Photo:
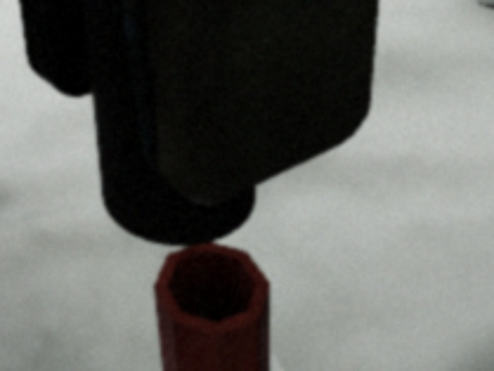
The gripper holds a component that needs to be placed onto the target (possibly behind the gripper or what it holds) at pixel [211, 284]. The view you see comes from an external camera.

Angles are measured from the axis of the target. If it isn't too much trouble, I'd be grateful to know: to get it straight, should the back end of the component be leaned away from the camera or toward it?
Toward
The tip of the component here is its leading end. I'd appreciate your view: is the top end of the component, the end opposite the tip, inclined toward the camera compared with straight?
No
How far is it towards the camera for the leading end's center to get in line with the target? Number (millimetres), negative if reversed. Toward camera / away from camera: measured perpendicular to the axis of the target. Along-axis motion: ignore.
+4.6
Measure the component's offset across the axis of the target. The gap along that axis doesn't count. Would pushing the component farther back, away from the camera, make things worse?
Yes
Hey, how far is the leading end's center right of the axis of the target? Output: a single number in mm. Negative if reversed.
-3.1
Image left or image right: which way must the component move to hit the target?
Image right
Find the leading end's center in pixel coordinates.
(177, 192)
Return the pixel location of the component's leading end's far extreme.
(175, 146)
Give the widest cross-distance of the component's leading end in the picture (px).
153 px
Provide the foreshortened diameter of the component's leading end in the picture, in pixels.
101 px
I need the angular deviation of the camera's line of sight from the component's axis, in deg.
49 deg
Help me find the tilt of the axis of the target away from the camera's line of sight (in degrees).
39 deg
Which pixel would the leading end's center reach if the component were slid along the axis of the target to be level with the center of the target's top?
(182, 252)
